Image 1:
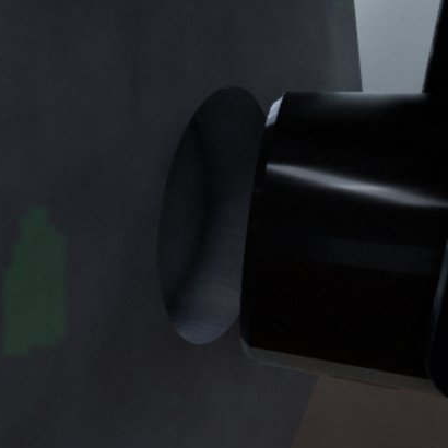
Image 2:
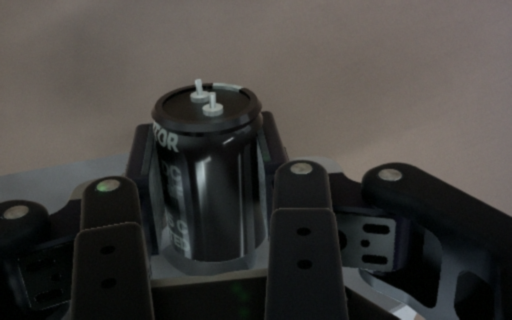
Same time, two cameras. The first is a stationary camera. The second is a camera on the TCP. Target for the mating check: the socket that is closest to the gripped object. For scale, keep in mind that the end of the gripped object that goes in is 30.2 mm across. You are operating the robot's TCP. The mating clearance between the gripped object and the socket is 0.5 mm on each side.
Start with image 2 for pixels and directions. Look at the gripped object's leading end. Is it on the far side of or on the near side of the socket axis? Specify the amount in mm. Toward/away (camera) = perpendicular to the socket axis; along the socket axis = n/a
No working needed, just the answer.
0 mm
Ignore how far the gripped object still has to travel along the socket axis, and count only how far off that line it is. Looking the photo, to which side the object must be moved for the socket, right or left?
Left
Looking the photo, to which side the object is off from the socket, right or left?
Right
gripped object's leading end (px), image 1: x=262, y=227
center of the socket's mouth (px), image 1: x=224, y=218
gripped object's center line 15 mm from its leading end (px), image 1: x=416, y=243
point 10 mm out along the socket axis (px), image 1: x=309, y=229
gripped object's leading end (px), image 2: x=218, y=233
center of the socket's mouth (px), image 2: x=209, y=246
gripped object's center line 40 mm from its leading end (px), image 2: x=207, y=115
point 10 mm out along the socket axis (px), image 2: x=215, y=220
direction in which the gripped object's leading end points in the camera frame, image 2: [0.04, 0.87, 0.49]
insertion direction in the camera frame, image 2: [-0.22, 0.84, 0.49]
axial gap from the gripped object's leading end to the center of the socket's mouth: 5 mm
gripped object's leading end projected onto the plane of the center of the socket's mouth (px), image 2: x=215, y=246
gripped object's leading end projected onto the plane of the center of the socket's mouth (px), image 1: x=217, y=221
